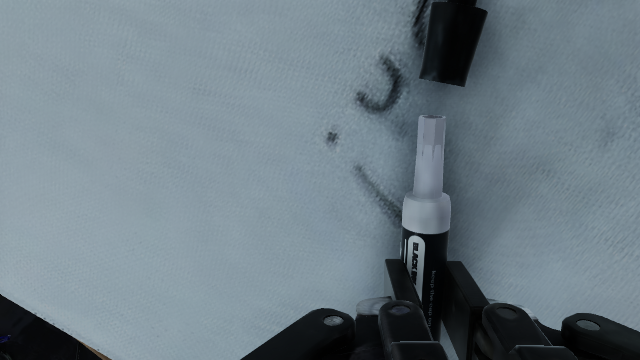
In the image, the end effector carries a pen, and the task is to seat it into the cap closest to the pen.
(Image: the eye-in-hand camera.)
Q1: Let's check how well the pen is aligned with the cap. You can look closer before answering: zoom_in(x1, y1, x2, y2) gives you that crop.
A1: zoom_in(380, 30, 560, 210)
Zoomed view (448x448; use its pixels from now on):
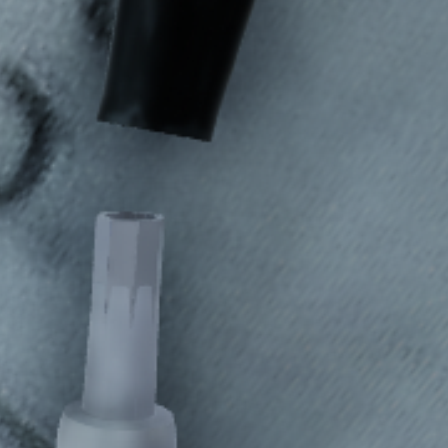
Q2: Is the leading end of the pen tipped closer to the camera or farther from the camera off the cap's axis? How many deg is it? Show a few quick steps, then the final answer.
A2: If it were straight, the pen would be seen about 94° from end-on
It's seen about 98° from end-on
Its rear end leans 98 - 94 = 4° farther from the camera, so its leading end points closer to the camera
Answer: 4° closer
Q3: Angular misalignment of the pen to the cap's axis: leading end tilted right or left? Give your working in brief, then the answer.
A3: Leading end at (130, 216)
20 mm back along its center line: (121, 361)
If it were straight, that would be at (95, 359)
The difference has a component of 25.8 px right
At about 7.44 px/mm, that's 25.8 / 7.44 = 3.5 mm
Its rear end leans asin(3.5 / 20) = 10° that way, so its leading end points left
Answer: Left
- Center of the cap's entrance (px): (152, 131)
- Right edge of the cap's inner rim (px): (191, 138)
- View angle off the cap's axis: 90°
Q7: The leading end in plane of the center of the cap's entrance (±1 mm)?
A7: No
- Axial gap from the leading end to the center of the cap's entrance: 11.3 mm
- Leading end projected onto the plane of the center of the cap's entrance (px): (151, 131)
